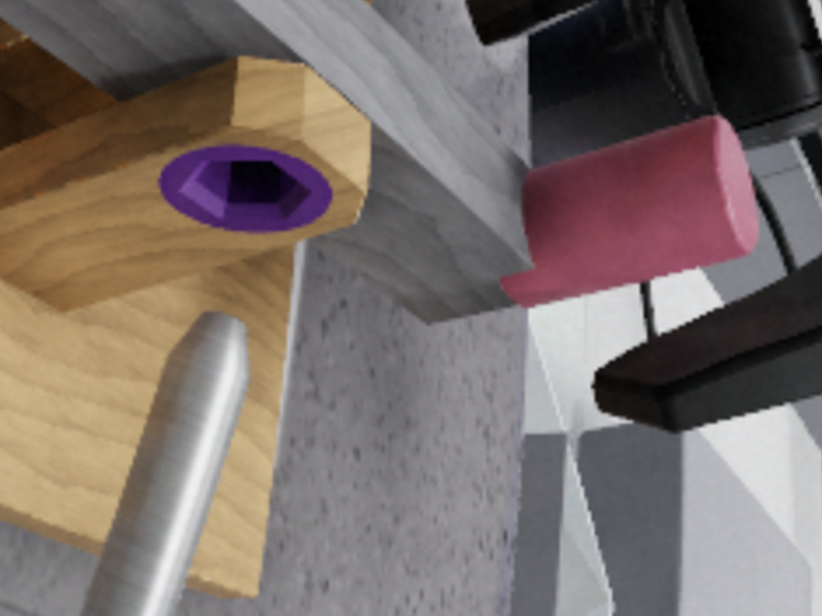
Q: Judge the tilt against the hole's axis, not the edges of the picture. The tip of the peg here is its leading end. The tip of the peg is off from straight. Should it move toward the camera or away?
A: away
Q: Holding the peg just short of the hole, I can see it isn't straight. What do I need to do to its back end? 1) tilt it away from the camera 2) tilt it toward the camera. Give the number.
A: 2
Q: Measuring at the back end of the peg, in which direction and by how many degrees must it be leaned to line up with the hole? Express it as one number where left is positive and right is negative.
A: -10°
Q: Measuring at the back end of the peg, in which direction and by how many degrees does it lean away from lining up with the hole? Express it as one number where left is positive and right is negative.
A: +10°
